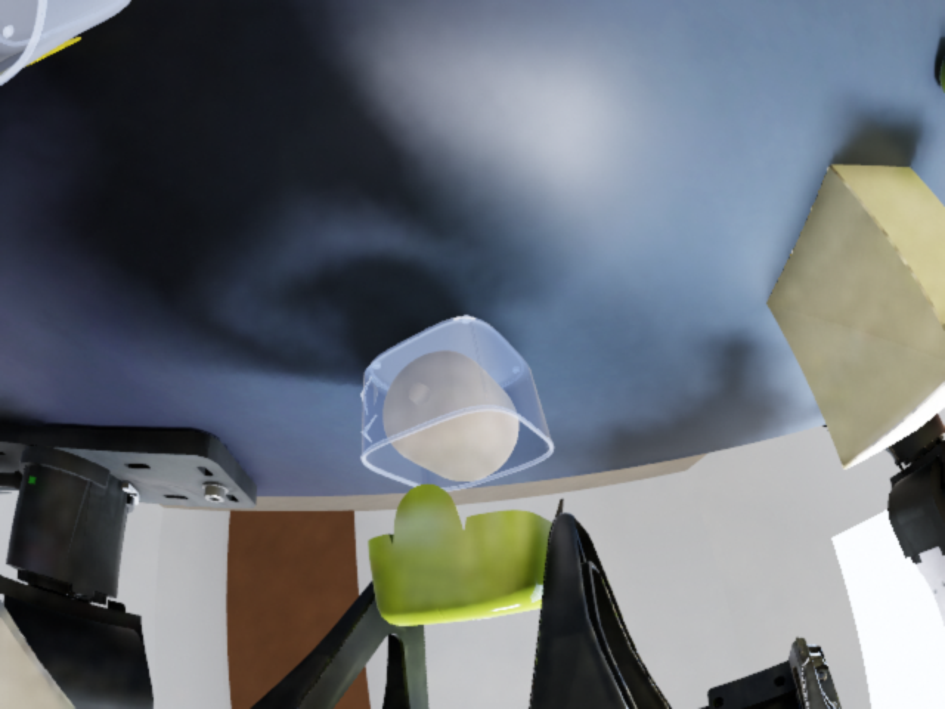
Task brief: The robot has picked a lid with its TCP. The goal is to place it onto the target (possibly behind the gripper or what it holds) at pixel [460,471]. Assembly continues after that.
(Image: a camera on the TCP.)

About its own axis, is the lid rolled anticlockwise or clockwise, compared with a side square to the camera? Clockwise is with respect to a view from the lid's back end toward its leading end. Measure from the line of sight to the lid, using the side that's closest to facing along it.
anticlockwise
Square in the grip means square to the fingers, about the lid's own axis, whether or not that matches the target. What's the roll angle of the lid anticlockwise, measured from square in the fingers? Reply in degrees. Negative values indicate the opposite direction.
-7
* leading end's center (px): (464, 504)
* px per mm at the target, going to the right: 3.6
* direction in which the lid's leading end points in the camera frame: [-0.14, -0.81, 0.58]
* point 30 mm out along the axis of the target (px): (476, 578)
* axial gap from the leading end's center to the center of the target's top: 10 mm
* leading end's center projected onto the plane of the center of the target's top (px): (459, 470)
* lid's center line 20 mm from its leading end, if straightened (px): (475, 577)
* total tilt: 1°
